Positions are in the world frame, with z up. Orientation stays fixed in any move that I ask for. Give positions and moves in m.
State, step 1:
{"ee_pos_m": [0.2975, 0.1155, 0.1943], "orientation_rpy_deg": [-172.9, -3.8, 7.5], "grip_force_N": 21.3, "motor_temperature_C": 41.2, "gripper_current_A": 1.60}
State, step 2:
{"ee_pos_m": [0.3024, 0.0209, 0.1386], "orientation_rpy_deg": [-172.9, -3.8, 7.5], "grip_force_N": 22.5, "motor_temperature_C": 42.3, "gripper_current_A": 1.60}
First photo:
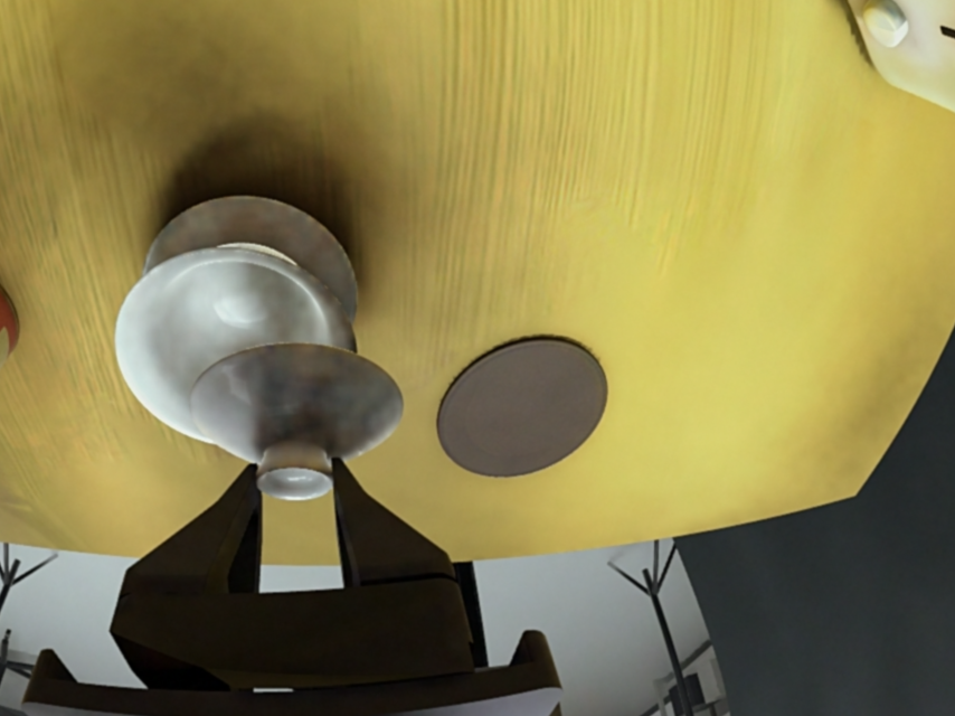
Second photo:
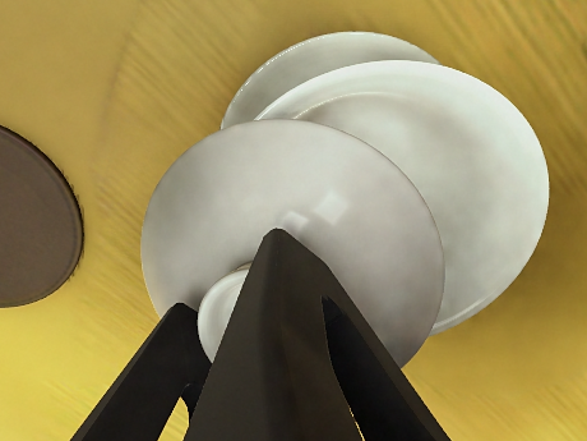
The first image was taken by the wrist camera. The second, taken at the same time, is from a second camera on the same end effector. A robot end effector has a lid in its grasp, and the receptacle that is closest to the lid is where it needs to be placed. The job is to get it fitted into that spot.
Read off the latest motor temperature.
42.3 C

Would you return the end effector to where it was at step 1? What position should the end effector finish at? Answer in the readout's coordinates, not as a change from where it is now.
[0.2975, 0.1155, 0.1943]

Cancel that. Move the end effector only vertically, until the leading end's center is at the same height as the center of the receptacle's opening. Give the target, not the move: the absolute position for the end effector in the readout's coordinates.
[0.3024, 0.0209, 0.1272]

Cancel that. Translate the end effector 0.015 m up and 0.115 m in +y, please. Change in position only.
[0.0000, 0.1150, 0.0150]
